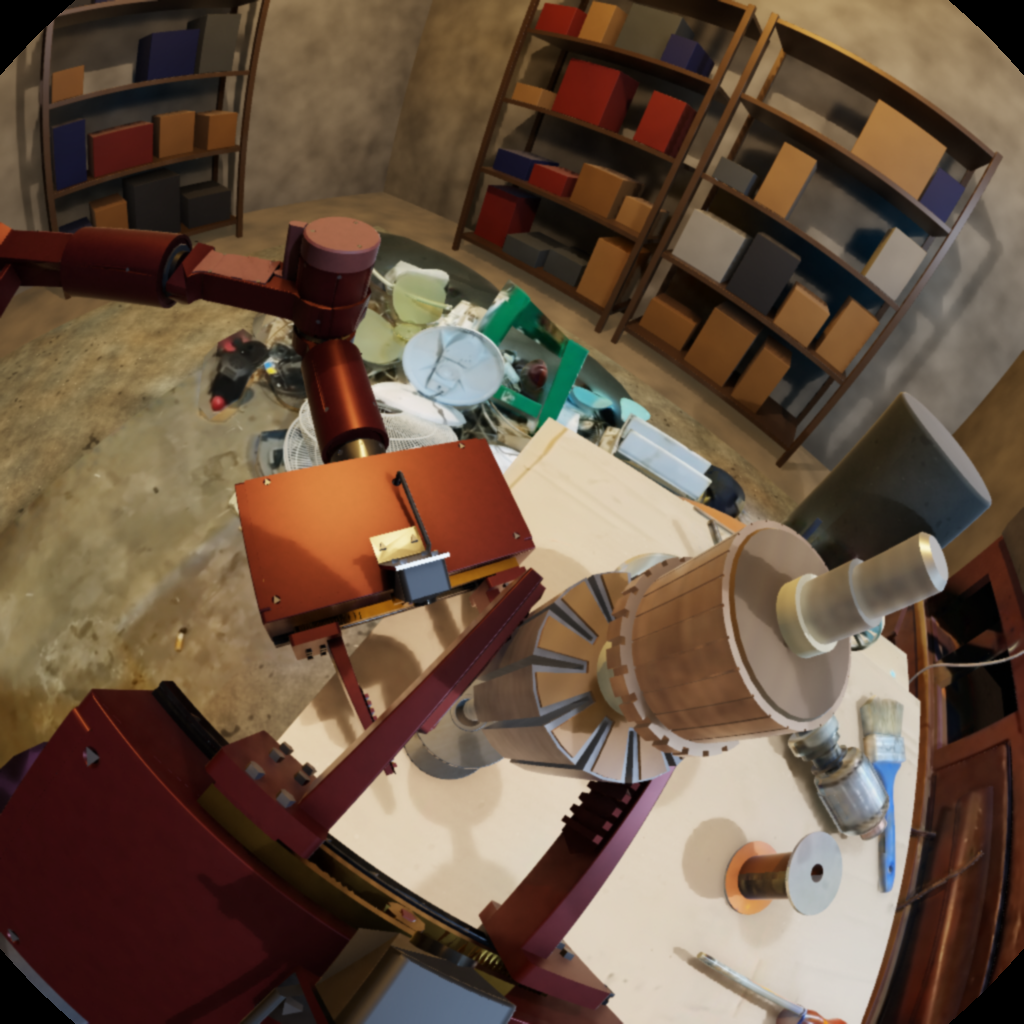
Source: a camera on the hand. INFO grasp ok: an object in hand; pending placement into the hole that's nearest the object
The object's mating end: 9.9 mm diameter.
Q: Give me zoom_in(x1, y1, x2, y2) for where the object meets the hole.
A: zoom_in(420, 660, 520, 760)
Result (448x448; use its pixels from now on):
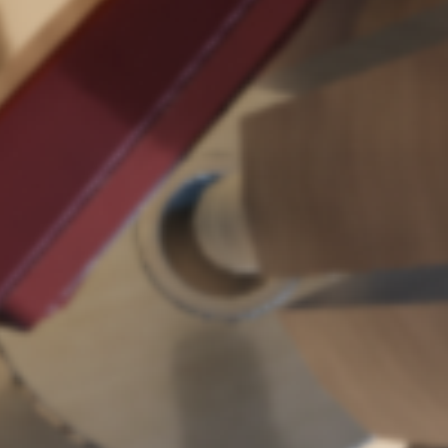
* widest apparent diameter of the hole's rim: 128 px
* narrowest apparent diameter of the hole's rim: 118 px
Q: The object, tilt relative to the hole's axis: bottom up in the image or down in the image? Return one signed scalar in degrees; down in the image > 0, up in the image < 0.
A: -10
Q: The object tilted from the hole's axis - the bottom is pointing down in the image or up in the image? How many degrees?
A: up, 10 degrees
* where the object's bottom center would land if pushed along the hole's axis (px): (198, 267)
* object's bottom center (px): (240, 223)
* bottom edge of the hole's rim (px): (221, 296)
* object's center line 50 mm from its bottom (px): (422, 189)
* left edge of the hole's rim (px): (160, 229)
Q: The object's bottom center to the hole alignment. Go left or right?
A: right
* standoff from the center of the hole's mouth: 2.08 cm
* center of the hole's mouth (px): (223, 235)
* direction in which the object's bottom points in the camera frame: [-0.35, 0.44, 0.83]
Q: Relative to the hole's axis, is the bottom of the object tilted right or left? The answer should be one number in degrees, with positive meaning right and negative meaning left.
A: -4
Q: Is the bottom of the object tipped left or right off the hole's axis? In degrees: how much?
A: left, 4 degrees
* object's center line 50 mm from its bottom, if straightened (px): (382, 71)
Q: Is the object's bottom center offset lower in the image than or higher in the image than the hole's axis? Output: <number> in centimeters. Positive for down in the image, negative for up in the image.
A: 0.39
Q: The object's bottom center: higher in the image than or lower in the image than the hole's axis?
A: lower
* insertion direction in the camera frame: [-0.29, 0.60, 0.74]
